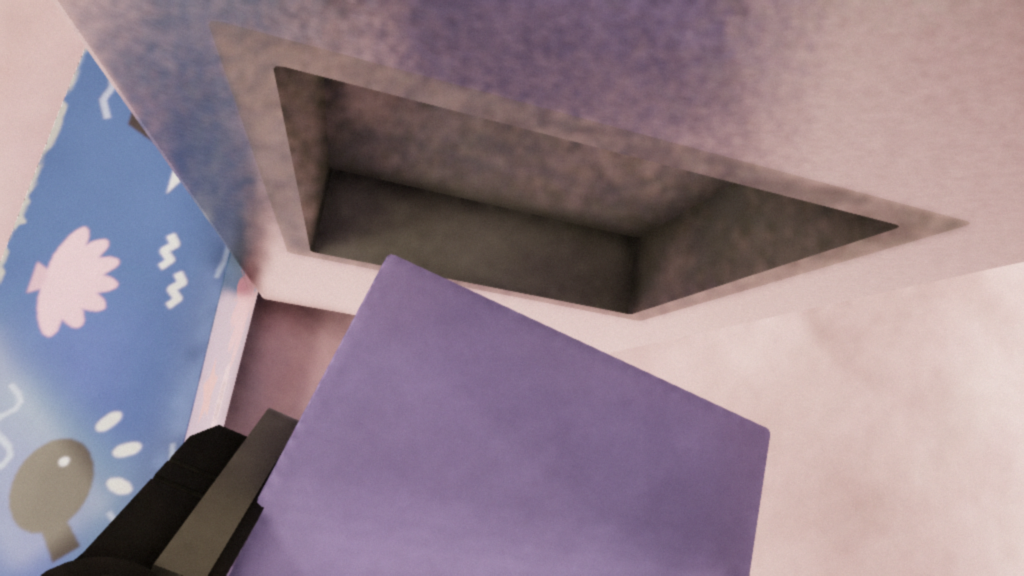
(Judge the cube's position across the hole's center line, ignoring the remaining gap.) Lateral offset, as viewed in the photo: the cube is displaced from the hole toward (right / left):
Right
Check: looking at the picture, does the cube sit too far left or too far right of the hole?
Too far right
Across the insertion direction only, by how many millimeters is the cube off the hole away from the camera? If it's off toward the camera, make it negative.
+31 mm
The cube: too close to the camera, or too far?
Too far
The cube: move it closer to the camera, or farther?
Closer
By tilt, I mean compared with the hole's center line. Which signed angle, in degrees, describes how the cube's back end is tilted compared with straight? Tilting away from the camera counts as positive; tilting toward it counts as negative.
-14°
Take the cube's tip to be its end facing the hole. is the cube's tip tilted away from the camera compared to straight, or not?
yes
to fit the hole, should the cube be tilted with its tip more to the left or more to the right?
left
